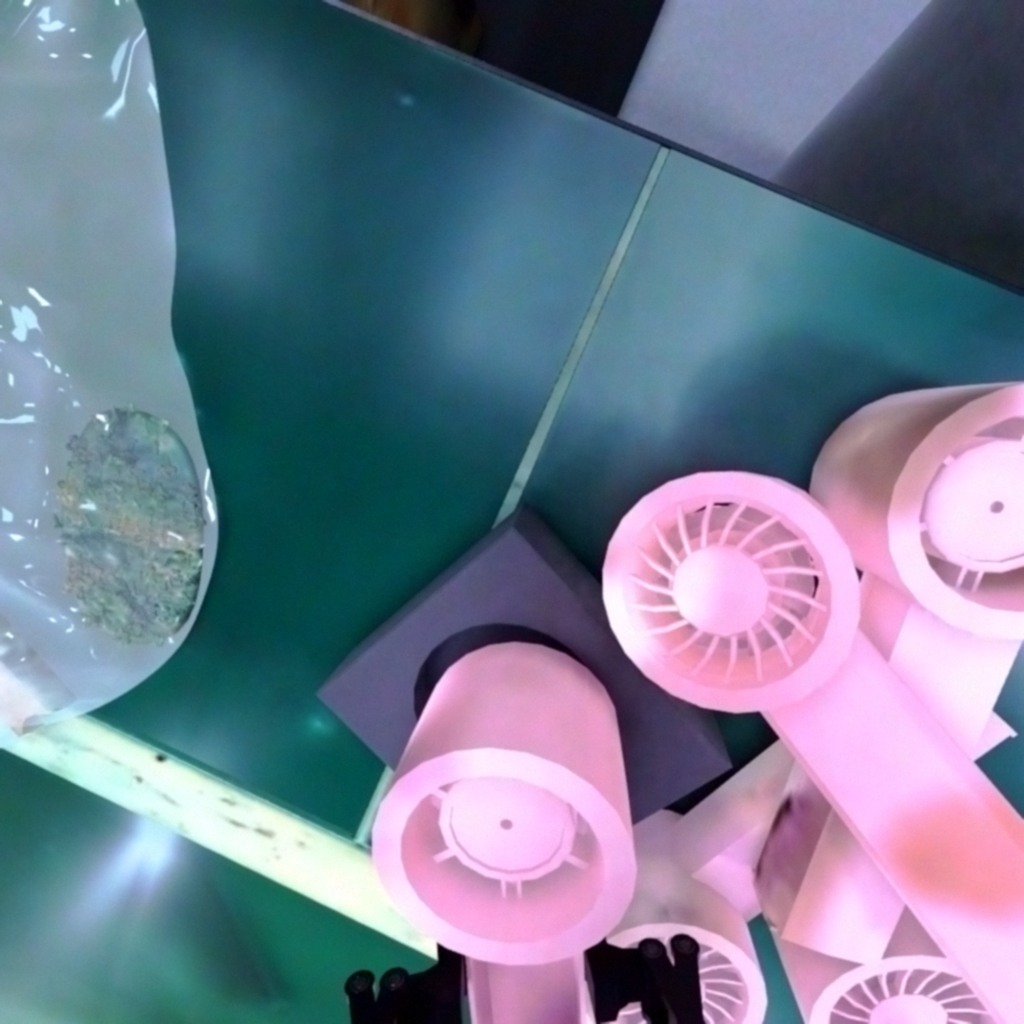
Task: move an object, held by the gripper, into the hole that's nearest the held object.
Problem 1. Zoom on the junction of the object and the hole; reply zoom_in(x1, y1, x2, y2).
zoom_in(280, 530, 730, 980)
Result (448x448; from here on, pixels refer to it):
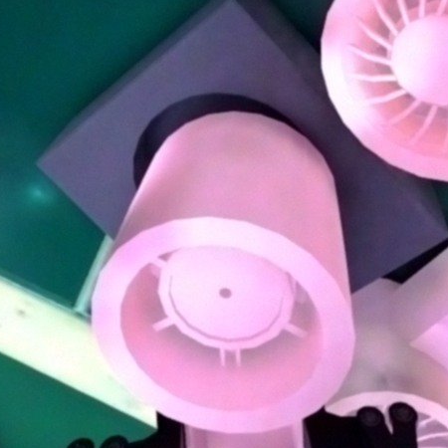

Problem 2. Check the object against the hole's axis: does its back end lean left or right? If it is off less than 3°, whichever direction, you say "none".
none

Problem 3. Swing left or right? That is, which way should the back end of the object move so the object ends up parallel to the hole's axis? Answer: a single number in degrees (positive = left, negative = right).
1.4

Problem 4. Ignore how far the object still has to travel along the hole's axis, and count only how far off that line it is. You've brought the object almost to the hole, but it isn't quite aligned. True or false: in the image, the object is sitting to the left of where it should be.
False

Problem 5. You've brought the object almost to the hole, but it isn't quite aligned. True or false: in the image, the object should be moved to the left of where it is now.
True

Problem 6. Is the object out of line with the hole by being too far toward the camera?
Yes

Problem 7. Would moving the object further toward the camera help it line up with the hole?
No

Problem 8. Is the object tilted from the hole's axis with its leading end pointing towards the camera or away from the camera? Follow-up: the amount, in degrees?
away, 0.7°
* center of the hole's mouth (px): (225, 180)
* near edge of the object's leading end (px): (259, 114)
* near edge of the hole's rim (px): (243, 95)
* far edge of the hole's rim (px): (208, 256)
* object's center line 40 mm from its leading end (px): (223, 303)
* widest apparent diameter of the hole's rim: 192 px
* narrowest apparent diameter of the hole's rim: 163 px
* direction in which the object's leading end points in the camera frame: [0.12, -0.25, 0.96]
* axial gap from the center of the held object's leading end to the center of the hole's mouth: 8.4 mm
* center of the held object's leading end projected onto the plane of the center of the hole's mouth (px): (243, 181)
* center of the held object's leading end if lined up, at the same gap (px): (221, 196)
